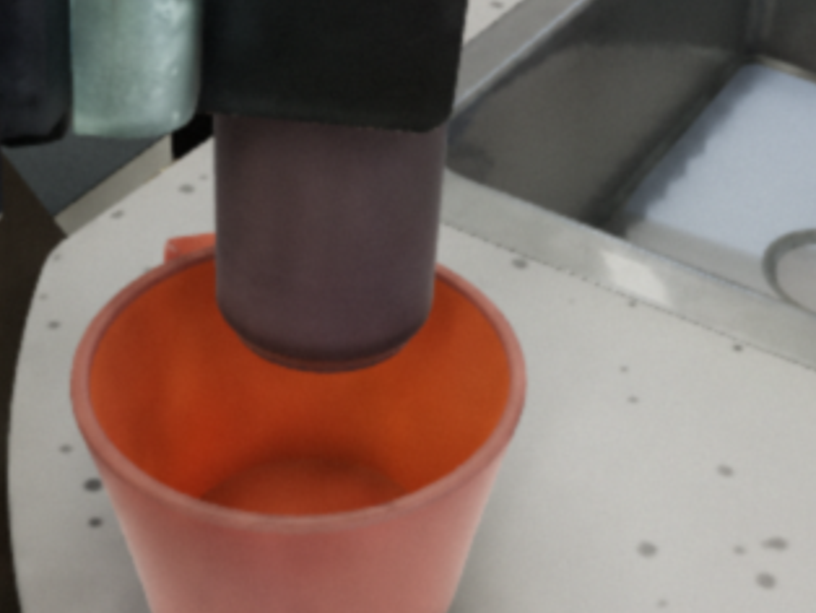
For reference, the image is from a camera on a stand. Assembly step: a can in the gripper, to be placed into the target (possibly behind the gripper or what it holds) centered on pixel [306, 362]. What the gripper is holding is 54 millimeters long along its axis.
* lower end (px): (324, 318)
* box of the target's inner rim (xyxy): [89, 241, 510, 512]
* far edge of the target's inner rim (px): (308, 239)
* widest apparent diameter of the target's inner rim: 421 px
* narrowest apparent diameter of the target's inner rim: 271 px
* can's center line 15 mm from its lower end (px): (328, 223)
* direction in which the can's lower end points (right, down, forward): [-0.16, 0.80, 0.57]
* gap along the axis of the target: 3.3 mm
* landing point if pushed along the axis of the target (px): (324, 336)
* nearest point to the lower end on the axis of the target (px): (306, 343)

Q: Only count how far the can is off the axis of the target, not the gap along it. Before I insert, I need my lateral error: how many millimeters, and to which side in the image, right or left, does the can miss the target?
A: 2.3 mm, right

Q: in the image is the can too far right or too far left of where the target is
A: too far right

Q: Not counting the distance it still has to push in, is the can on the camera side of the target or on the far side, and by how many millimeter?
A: On the far side, 5.2 mm.

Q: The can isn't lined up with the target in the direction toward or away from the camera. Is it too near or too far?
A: Too far
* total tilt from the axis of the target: 3°
